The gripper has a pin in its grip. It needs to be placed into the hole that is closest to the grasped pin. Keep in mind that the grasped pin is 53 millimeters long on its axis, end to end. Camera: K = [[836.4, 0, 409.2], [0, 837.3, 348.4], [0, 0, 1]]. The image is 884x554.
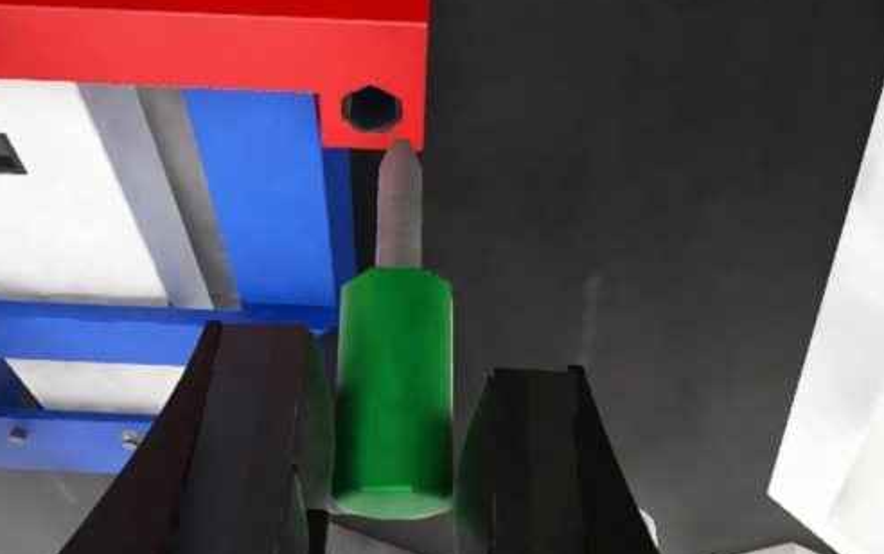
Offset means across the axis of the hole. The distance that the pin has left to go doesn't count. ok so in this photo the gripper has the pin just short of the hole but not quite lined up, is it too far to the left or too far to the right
too far to the right
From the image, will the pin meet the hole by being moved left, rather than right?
Yes
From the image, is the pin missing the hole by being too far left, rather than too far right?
No
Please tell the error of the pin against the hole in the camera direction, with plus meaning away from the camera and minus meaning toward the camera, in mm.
-3.1 mm
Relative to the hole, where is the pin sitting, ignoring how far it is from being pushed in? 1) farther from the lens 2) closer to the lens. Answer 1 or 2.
2
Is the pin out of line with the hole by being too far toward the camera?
Yes
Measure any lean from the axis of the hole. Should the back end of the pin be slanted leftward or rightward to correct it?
It should be slanted leftward.
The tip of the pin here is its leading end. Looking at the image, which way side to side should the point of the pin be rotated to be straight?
Right
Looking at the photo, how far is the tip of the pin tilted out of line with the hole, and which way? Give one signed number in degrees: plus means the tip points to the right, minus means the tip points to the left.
-2°
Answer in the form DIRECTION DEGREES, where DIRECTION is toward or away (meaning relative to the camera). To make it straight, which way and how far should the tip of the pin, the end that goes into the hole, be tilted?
away 7
